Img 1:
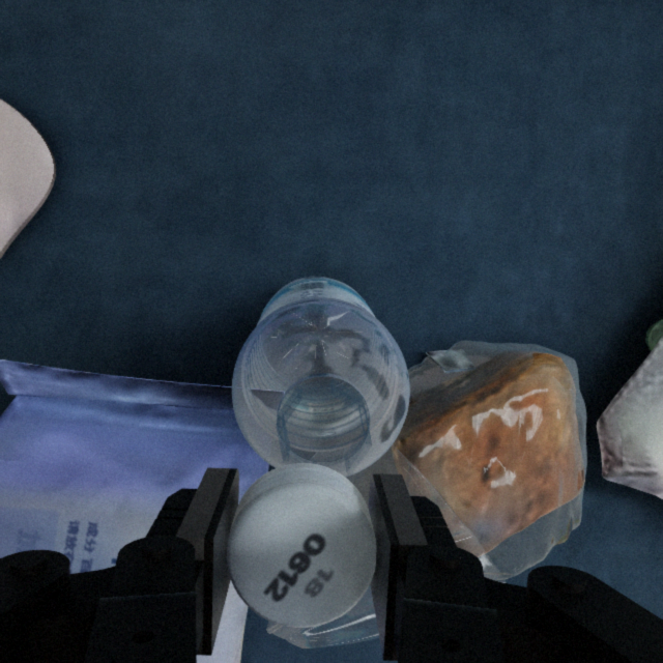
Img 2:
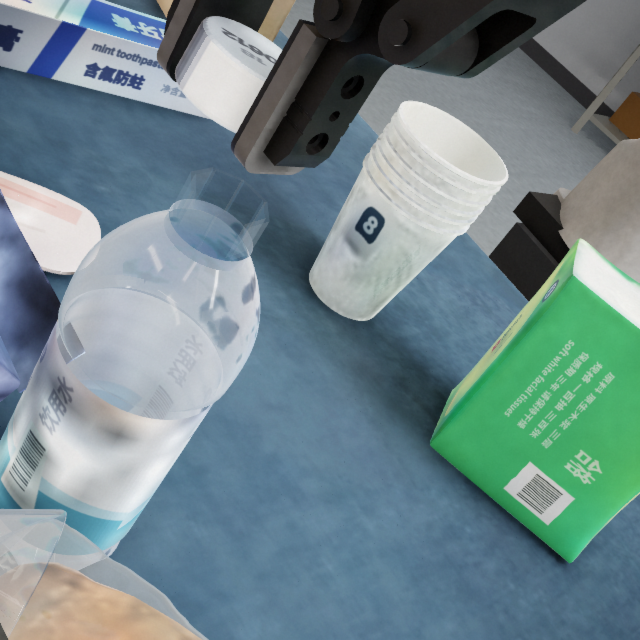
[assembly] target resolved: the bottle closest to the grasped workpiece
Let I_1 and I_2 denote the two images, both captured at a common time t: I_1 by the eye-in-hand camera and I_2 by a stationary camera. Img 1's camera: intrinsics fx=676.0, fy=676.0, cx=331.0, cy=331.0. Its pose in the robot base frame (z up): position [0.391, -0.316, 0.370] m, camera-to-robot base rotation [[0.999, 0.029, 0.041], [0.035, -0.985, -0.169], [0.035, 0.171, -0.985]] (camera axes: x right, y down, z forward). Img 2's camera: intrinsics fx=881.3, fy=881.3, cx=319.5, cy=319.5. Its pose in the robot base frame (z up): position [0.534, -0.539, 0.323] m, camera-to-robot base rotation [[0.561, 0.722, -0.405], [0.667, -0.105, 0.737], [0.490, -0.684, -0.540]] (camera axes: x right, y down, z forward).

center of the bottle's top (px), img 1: (324, 436)
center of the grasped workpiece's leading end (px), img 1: (302, 527)
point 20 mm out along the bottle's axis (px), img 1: (326, 464)
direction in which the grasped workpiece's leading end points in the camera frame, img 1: [-0.03, -0.08, 1.00]
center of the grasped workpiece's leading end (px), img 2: (227, 105)
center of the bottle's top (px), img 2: (230, 196)
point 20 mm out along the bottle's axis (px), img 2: (263, 138)
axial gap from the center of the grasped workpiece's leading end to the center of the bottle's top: 25.7 mm
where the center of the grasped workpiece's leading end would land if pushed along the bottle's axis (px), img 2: (185, 183)
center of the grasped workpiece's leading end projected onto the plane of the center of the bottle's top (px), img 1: (303, 482)
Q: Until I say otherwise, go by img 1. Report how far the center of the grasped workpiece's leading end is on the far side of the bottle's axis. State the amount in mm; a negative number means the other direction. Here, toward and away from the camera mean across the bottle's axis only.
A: +12.5
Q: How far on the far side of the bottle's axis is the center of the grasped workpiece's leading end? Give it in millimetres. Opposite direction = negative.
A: +12.5
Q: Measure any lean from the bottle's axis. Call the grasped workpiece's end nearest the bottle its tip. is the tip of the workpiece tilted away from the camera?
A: yes
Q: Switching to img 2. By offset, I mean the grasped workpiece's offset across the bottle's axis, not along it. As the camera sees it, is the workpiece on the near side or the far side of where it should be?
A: the near side
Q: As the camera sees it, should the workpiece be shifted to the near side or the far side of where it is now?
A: the far side
